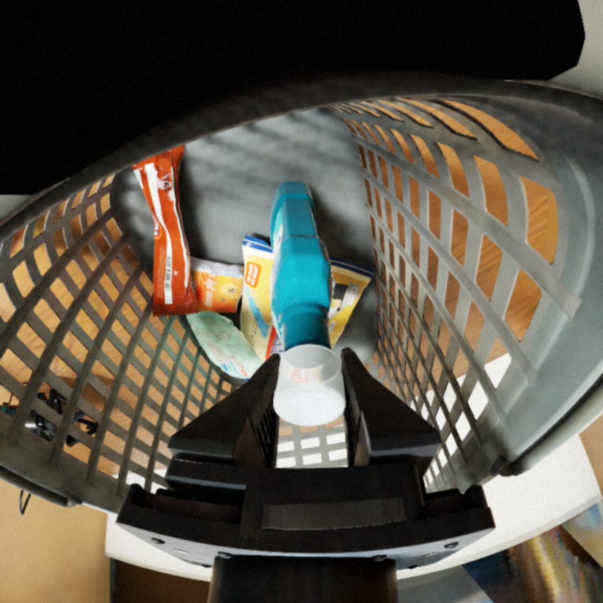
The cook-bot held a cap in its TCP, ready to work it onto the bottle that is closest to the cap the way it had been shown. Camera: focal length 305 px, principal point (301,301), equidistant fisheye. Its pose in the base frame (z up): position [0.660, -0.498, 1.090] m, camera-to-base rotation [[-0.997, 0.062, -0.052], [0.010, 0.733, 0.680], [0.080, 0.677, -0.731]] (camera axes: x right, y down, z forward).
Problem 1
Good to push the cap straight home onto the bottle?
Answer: Not yet. Swing the cap's rear end 5 degrees to the right and 7 degrees further from the camera, pivoting on its leading end. Then guide it straight on.

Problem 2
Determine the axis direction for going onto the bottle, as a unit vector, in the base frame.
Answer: [0.00, 0.00, -1.00]

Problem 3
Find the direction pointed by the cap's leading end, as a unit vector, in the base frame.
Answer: [-0.10, 0.12, -0.99]

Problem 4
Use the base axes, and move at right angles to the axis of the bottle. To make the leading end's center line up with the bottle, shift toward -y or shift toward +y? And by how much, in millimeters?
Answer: 0 mm

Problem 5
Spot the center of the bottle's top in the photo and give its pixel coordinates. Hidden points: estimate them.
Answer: (308,356)

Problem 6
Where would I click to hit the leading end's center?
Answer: (309,366)

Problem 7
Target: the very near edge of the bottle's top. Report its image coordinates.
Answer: (306,340)

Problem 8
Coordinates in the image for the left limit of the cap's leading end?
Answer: (277,367)

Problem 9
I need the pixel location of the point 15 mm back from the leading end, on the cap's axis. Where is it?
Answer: (309,389)

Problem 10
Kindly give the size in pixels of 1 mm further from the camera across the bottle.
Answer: 1.1

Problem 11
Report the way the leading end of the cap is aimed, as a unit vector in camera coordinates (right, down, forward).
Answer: [0.02, -0.59, 0.81]

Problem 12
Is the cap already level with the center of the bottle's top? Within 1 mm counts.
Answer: No

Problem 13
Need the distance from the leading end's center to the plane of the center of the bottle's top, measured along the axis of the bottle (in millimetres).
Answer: 7

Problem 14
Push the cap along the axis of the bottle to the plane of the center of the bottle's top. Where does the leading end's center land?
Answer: (308,356)
